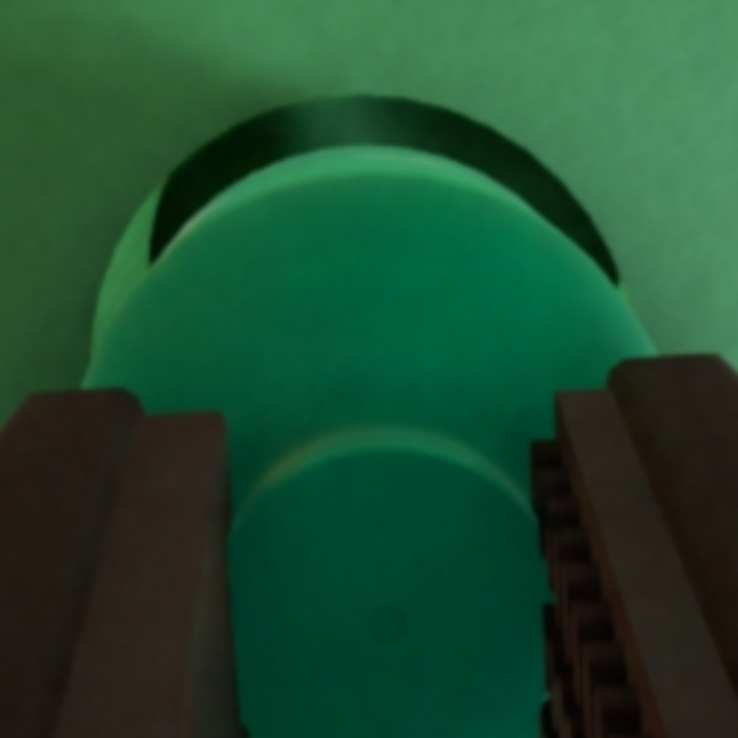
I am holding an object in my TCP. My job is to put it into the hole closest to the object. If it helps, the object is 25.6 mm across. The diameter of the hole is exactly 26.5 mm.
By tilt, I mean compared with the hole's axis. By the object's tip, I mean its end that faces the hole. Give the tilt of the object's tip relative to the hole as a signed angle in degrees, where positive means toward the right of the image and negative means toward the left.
-4°
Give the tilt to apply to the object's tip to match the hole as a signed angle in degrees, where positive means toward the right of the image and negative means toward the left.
+4°
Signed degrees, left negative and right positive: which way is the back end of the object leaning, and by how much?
+4°
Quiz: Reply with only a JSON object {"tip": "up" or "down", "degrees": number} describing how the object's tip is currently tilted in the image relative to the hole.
{"tip": "down", "degrees": 2}
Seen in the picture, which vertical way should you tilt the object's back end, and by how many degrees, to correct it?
Down, 2°
